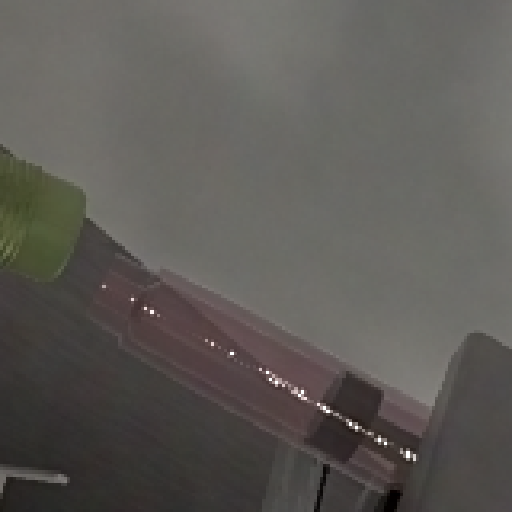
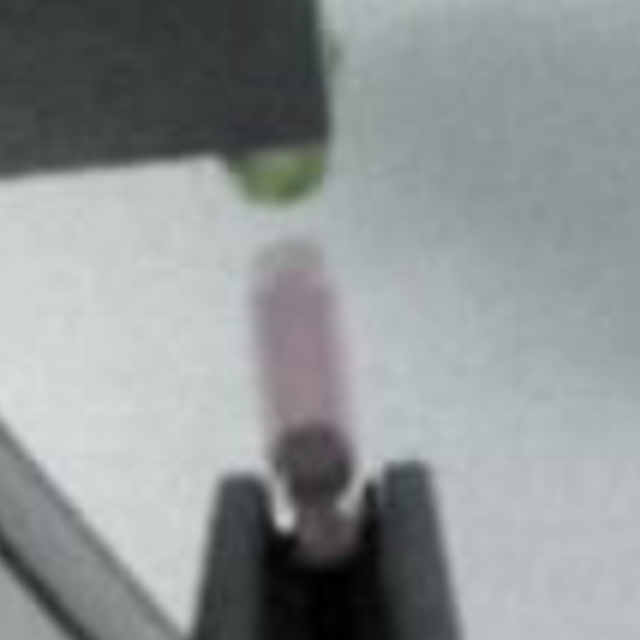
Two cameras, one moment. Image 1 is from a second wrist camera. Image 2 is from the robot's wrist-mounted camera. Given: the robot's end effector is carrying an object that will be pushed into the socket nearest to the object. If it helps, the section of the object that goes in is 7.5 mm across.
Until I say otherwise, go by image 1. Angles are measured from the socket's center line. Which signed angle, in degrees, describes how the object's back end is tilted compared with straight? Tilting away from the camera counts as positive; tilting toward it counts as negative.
-17°
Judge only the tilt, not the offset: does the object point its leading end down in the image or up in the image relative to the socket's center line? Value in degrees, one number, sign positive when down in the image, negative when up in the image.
-7
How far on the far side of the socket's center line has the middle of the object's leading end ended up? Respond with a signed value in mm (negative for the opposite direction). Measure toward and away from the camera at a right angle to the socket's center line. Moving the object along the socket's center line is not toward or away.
-7
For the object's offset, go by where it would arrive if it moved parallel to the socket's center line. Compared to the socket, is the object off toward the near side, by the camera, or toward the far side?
Toward the near side, 7 mm.
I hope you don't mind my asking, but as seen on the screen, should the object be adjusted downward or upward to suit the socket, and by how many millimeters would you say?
Upward, 3 mm
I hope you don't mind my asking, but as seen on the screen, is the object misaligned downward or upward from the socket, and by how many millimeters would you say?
Downward, 3 mm
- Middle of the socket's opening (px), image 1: (66, 236)
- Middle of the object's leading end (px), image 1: (101, 285)
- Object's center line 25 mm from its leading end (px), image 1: (384, 438)
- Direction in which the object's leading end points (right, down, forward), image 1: [-0.88, -0.48, 0.02]
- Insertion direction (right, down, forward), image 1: [-0.90, -0.35, -0.28]
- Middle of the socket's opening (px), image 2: (276, 165)
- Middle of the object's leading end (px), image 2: (287, 260)
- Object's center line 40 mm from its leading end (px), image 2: (331, 611)
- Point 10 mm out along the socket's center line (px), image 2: (287, 240)
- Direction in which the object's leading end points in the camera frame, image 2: [-0.12, -0.88, -0.46]
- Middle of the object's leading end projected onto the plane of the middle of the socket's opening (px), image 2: (285, 241)
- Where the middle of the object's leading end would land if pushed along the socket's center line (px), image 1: (72, 274)
